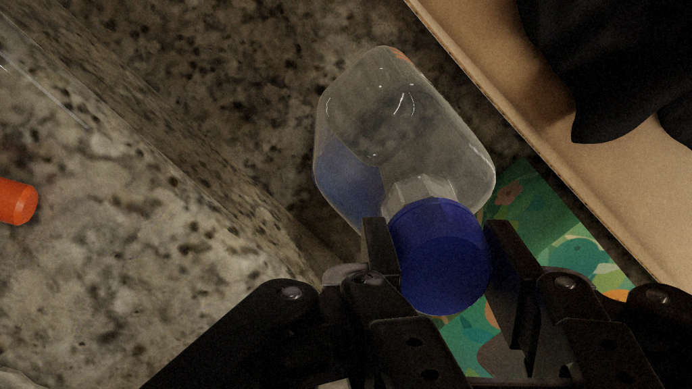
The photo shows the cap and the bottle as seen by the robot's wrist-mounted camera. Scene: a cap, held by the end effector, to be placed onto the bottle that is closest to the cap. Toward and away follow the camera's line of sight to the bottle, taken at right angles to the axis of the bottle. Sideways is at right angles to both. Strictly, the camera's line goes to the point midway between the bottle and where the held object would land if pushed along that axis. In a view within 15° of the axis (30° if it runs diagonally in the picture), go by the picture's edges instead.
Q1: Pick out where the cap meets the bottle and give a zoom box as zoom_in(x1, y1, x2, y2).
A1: zoom_in(320, 130, 510, 320)
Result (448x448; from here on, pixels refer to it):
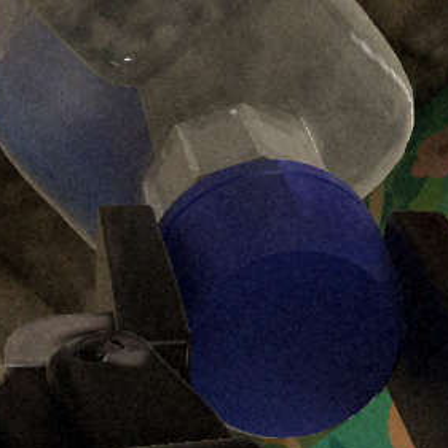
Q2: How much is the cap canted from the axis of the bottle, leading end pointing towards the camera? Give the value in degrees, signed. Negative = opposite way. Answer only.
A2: -1
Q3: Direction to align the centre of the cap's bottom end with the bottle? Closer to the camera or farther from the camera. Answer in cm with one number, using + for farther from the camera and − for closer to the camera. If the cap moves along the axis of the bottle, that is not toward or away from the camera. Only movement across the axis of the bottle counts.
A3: -0.36
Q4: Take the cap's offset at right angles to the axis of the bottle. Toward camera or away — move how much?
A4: 3.6 mm toward the camera.
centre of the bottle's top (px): (251, 236)
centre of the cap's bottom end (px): (261, 267)
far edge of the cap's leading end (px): (301, 363)
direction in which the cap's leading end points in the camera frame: [-0.03, -0.35, 0.94]
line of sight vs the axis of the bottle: 27 degrees
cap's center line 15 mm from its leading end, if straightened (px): (283, 321)
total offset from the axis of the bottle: 0.36 cm
